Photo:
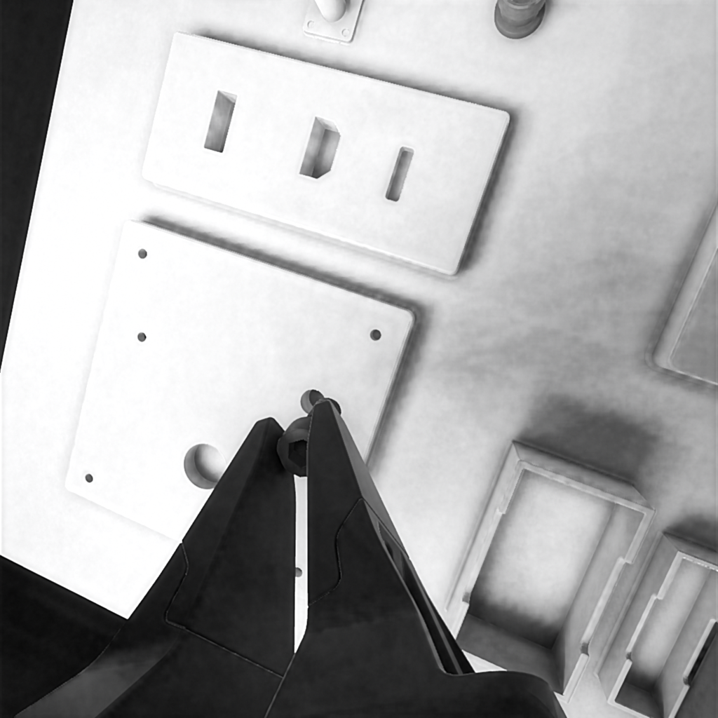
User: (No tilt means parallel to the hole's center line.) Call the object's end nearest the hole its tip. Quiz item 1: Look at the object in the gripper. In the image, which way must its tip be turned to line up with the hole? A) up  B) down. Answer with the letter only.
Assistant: B
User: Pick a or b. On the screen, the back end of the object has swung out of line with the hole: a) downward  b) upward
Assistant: a
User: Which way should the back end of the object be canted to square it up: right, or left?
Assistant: It should be canted left.
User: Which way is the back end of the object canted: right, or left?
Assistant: It's canted right.
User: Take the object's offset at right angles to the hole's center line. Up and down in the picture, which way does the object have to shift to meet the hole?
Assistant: Down
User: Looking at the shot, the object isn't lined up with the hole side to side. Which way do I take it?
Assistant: Left
